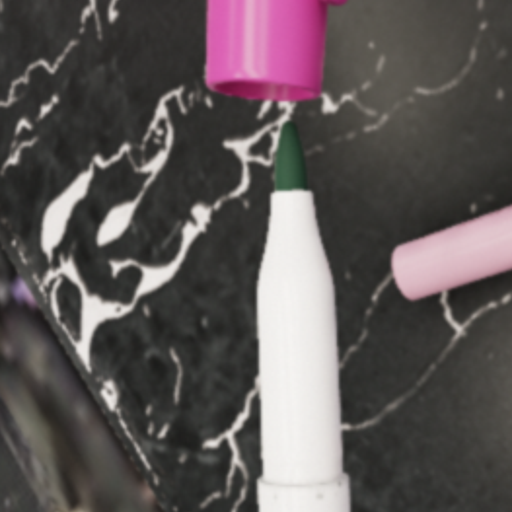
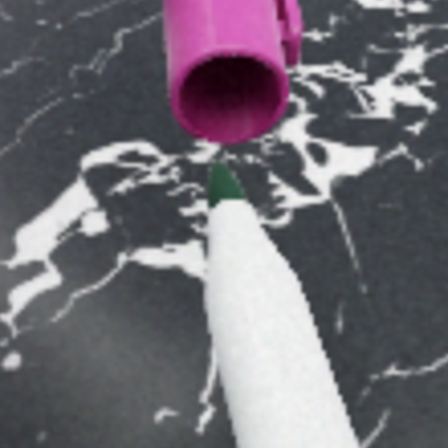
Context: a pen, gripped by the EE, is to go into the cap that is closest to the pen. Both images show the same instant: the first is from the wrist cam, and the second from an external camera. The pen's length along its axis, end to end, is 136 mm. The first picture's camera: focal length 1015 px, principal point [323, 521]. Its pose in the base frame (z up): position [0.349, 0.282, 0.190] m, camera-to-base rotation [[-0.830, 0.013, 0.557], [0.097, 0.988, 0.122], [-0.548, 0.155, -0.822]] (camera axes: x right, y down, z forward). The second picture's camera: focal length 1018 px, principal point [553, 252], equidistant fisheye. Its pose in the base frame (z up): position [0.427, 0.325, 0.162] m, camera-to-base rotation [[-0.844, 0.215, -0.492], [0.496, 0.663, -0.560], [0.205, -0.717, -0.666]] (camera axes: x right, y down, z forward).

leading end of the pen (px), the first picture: [289, 120]
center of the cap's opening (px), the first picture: [263, 91]
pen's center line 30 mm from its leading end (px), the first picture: [300, 420]
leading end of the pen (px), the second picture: [217, 163]
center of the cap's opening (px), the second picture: [230, 98]
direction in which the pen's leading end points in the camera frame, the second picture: [-0.39, -0.72, 0.58]
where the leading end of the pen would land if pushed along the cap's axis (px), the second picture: [215, 152]
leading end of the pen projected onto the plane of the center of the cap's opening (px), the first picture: [289, 102]
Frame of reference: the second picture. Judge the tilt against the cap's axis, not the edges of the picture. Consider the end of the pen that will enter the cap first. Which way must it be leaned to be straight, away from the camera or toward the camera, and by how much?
Away from the camera, 3°
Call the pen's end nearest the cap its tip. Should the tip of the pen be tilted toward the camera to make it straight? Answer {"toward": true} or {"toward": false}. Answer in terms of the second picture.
{"toward": false}
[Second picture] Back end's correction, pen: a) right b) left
b
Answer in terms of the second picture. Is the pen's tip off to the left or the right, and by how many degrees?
The left, 5°
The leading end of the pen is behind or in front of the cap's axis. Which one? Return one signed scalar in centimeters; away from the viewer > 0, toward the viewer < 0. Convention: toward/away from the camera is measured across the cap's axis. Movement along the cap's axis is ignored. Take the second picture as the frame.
0.6
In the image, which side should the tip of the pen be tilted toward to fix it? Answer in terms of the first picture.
Right
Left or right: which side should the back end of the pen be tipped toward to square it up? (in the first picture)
Left
